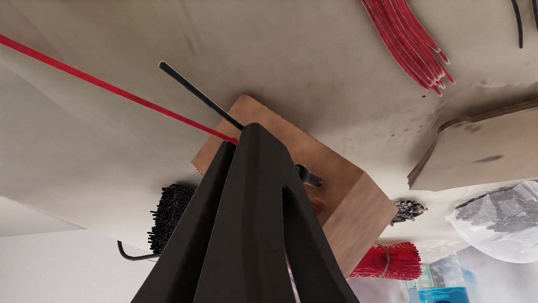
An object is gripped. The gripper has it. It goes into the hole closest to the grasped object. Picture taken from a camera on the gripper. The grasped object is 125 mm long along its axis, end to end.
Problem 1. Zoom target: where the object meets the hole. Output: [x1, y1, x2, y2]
[280, 140, 380, 240]
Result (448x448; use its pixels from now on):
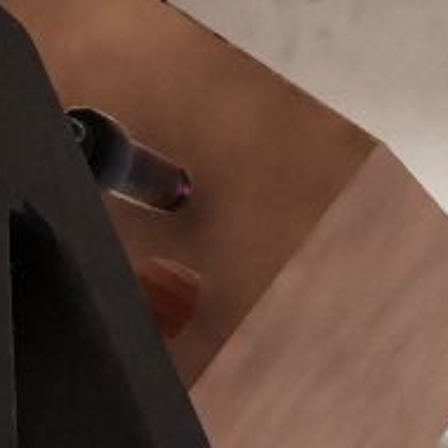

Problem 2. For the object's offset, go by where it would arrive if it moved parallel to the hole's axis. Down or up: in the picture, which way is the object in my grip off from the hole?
up

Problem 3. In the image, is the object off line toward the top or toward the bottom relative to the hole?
Toward the top

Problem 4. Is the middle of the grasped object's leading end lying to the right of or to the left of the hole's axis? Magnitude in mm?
Right, 2.4 mm

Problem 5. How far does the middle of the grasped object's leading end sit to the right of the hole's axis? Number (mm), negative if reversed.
2.4

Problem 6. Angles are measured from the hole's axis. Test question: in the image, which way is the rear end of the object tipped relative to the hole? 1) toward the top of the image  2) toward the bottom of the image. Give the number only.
2

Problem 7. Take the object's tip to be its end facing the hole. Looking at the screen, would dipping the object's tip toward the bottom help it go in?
Yes

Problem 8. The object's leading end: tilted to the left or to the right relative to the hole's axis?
Right

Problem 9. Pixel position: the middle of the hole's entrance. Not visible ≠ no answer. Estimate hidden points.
(156, 299)

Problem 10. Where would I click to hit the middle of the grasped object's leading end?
(174, 191)

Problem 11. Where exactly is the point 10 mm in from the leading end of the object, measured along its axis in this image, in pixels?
(109, 160)

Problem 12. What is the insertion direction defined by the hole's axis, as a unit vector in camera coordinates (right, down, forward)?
[0.50, 0.36, 0.79]

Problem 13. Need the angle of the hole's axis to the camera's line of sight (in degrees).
26 deg

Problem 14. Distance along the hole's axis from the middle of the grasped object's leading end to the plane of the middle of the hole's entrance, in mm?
1.5 mm

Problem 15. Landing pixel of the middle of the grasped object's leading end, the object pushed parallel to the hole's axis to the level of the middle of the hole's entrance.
(181, 196)

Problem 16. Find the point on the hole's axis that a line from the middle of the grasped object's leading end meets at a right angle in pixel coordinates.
(149, 294)

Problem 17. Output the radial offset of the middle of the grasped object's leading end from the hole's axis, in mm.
7.9 mm
